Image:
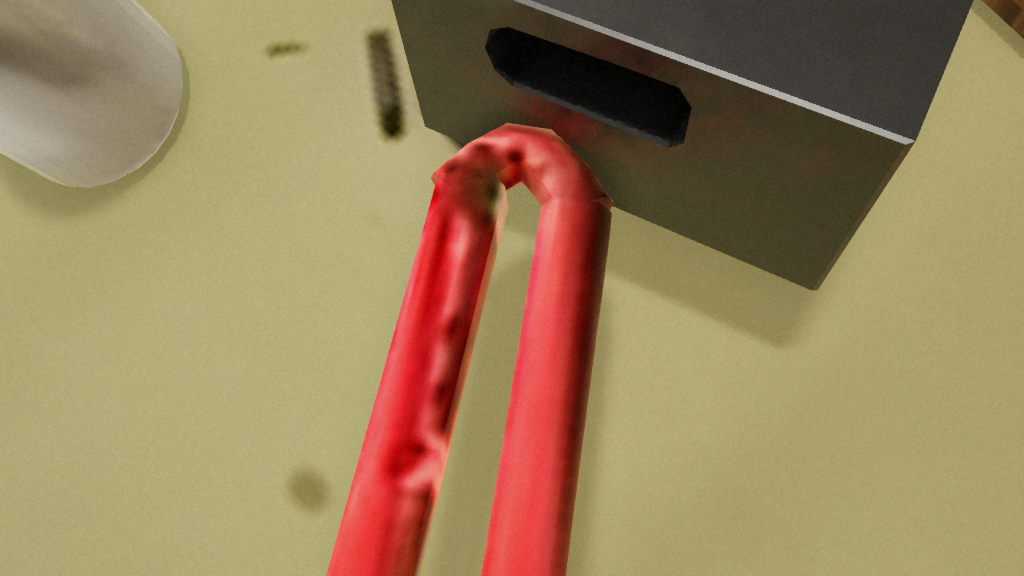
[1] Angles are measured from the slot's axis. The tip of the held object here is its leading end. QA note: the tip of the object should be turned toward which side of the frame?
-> Right
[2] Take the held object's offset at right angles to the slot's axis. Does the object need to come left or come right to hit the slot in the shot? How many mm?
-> Right, 2.2 mm
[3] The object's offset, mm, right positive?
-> -2.2 mm
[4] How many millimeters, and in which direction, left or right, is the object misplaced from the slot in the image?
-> 2.2 mm, left
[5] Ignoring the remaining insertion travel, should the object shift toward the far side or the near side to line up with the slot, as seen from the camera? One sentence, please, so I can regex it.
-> It should shift toward the near side.
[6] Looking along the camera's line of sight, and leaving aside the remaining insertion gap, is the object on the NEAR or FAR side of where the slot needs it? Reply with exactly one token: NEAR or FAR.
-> FAR
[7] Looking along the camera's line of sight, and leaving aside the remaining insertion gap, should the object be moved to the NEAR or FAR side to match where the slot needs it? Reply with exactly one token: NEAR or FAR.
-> NEAR
